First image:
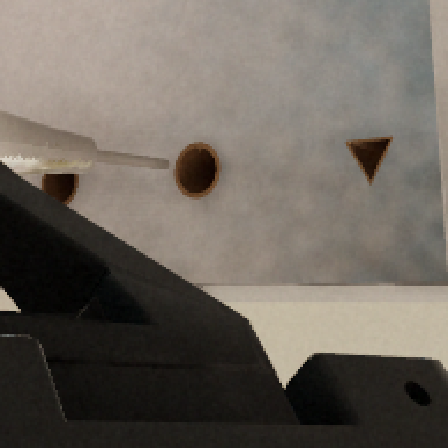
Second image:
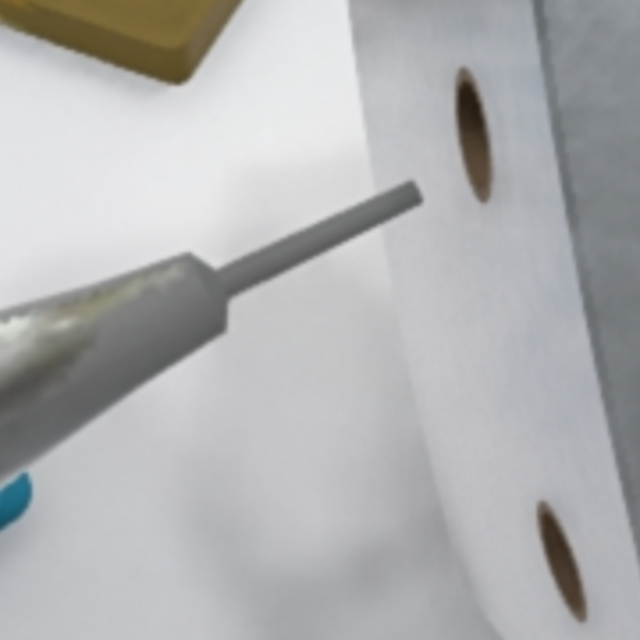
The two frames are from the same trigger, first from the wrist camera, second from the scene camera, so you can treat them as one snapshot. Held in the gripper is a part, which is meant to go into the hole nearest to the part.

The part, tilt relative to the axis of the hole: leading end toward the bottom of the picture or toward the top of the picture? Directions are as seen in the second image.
Up
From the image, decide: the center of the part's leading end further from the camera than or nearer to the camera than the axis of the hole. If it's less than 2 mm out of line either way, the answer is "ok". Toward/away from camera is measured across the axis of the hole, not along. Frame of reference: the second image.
ok
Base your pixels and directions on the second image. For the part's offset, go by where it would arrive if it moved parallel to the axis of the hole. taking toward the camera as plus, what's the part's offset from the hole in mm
-0.7 mm
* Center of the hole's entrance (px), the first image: [197, 170]
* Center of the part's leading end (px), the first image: [166, 164]
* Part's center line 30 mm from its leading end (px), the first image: [29, 148]
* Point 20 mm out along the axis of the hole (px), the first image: [130, 152]
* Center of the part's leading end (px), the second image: [417, 191]
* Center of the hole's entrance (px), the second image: [472, 135]
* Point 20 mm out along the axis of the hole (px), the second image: [215, 174]
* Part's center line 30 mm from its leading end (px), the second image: [64, 360]
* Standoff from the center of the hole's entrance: 4.9 mm
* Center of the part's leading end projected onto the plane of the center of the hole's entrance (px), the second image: [478, 181]
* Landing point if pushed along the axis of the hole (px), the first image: [181, 168]
